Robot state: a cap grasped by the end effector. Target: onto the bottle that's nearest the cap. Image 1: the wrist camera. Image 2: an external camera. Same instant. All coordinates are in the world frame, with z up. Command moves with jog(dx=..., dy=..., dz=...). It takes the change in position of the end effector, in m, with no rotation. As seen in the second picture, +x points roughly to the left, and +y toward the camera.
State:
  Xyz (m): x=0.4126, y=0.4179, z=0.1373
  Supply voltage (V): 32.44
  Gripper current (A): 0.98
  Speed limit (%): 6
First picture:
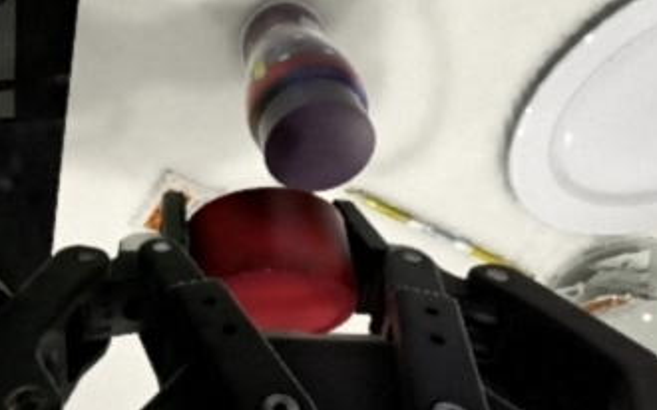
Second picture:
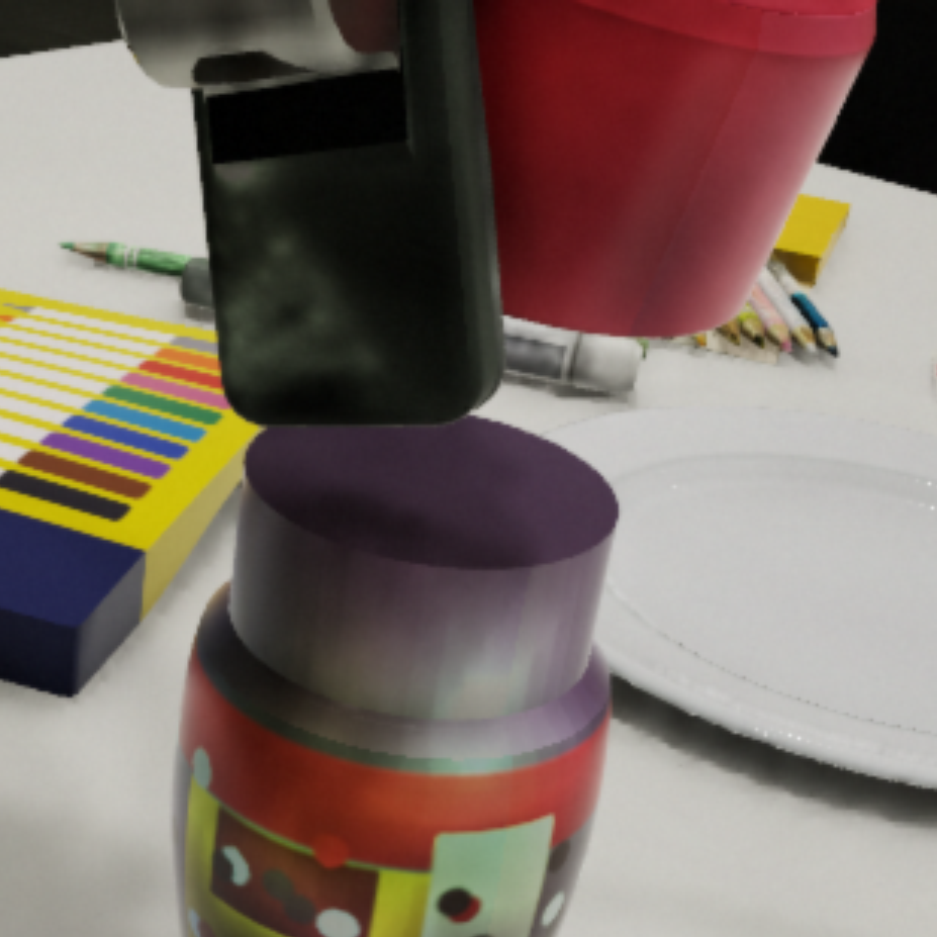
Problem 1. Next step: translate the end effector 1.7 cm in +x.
jog(dx=0.0170, dy=0.0000, dz=0.0000)
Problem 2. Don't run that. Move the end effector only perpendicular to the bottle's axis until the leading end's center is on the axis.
jog(dx=-0.0010, dy=-0.0268, dz=0.0000)
